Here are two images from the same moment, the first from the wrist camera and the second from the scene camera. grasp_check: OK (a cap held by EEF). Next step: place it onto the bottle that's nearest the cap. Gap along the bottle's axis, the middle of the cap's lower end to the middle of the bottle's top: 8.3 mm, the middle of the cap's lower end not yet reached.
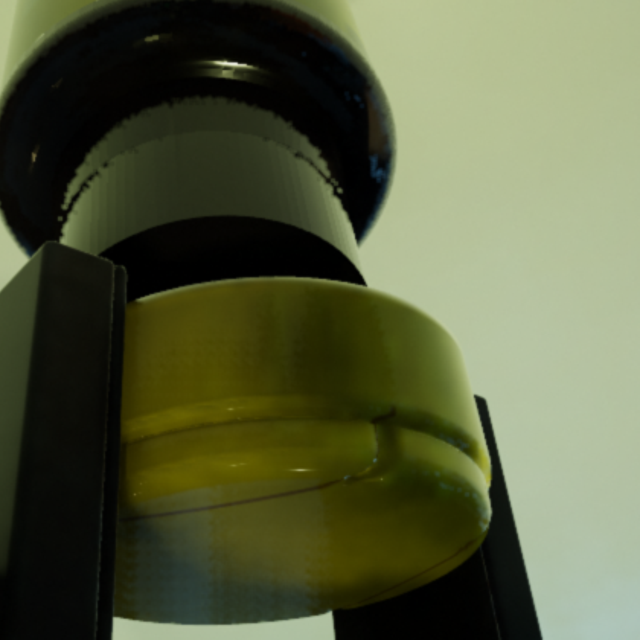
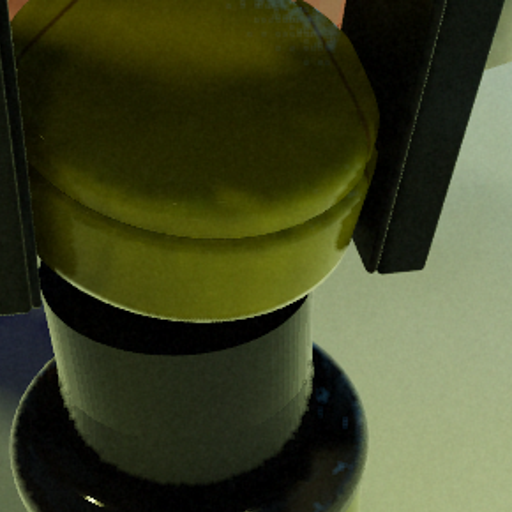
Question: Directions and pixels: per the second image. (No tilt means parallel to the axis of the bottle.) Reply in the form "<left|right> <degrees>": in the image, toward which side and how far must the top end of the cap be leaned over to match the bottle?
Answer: left 7

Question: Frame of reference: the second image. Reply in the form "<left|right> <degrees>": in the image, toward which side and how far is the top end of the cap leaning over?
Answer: right 7

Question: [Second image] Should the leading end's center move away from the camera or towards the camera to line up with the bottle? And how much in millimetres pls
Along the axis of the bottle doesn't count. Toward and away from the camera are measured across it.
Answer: towards, 3 mm

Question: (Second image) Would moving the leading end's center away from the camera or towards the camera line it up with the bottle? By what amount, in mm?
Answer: towards, 3 mm

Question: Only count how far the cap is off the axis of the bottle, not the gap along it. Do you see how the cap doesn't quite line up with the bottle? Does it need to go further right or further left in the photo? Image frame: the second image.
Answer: It needs to go further left.

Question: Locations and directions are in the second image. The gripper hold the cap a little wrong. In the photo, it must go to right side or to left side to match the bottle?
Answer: Left side

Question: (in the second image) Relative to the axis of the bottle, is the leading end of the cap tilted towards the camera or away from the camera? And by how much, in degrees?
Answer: away, 11 degrees

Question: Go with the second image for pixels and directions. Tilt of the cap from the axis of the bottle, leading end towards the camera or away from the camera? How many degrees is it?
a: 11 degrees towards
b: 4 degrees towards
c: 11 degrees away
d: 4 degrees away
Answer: c
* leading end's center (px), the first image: (257, 393)
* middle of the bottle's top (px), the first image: (216, 339)
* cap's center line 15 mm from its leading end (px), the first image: (264, 551)
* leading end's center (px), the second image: (186, 188)
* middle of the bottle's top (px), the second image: (178, 264)
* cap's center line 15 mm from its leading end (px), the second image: (195, 78)
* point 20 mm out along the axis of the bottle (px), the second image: (162, 107)
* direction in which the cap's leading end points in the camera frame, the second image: [-0.19, 0.50, 0.85]
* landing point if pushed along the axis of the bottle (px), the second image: (191, 248)
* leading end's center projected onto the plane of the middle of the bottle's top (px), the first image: (250, 330)
